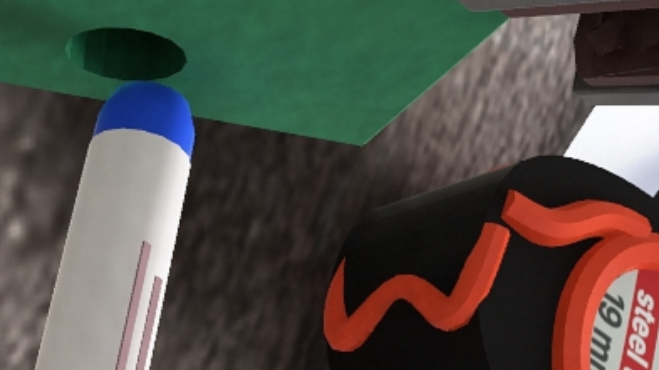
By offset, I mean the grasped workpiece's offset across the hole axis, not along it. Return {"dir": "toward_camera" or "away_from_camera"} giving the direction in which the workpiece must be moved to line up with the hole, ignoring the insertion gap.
{"dir": "toward_camera"}
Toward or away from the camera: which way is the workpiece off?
Away from the camera
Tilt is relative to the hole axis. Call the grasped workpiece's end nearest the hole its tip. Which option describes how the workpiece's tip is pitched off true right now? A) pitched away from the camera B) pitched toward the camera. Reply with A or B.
A
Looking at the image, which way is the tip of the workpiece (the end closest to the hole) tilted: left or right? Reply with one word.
right
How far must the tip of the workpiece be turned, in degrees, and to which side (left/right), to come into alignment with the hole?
6 degrees, left
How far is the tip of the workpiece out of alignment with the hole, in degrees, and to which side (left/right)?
6 degrees, right
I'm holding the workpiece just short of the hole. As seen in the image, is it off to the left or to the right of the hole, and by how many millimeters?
To the right, 3.6 mm
